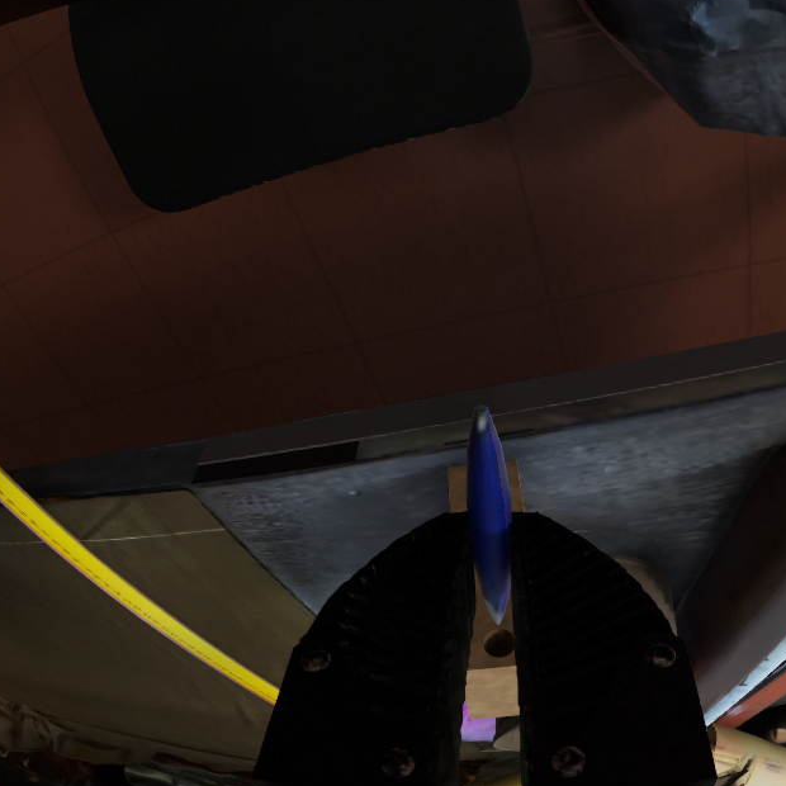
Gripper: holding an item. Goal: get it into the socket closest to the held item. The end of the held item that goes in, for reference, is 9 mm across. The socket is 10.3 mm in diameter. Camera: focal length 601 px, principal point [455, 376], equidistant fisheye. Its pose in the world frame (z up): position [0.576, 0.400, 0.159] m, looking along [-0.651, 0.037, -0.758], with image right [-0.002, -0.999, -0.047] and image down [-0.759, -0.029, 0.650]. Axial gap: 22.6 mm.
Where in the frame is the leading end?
[498, 622]

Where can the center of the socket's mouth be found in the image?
[499, 643]

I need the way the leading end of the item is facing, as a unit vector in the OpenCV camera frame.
[0.09, 0.75, 0.66]

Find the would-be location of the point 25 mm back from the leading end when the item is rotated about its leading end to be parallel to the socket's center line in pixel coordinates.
[494, 579]

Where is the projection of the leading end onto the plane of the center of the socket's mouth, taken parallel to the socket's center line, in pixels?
[500, 653]

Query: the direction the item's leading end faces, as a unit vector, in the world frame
[-1.00, -0.08, -0.02]

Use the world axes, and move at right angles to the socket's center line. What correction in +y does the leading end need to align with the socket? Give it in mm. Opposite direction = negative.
0.4

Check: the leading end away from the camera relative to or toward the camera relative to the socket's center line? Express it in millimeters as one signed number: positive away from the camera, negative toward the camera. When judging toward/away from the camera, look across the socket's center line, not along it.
-3.6

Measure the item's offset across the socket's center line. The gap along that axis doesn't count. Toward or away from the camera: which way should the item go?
Away from the camera

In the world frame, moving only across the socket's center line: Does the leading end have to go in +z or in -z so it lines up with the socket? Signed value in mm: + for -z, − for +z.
3.6

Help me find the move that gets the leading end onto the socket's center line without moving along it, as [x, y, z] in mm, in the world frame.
[0.0, 0.4, -3.6]

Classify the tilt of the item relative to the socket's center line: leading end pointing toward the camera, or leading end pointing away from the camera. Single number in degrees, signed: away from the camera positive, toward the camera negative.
1.1

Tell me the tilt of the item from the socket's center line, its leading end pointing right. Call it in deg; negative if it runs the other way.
-0.4
